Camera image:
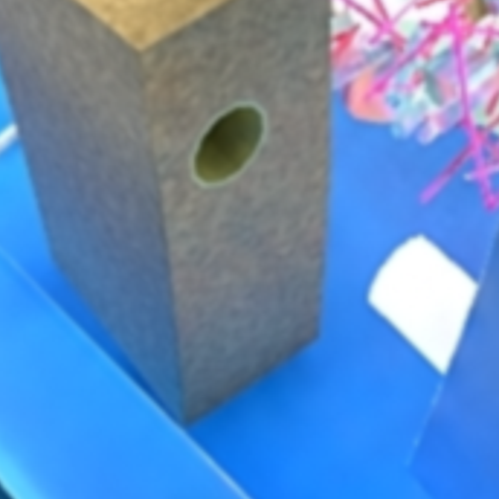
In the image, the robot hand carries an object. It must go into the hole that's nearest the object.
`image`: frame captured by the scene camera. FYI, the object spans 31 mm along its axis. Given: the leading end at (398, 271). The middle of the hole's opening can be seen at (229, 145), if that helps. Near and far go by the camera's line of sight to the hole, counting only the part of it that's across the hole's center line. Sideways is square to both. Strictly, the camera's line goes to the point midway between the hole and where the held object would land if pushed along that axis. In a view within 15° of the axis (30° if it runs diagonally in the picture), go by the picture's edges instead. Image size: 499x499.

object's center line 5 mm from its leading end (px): (443, 313)

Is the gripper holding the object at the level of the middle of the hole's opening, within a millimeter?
no
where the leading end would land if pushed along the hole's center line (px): (229, 119)

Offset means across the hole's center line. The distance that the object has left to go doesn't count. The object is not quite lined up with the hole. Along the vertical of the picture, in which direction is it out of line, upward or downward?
Upward

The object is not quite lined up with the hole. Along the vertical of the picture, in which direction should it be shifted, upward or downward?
Downward

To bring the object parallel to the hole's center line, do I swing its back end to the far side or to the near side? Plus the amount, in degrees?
0°

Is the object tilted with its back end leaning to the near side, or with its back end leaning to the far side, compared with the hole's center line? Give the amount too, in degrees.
0°

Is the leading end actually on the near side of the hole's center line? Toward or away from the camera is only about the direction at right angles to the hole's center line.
yes

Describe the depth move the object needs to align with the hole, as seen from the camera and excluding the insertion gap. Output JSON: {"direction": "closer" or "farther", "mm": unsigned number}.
{"direction": "farther", "mm": 3}

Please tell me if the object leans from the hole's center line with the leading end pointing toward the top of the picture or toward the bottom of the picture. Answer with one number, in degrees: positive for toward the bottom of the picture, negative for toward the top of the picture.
1
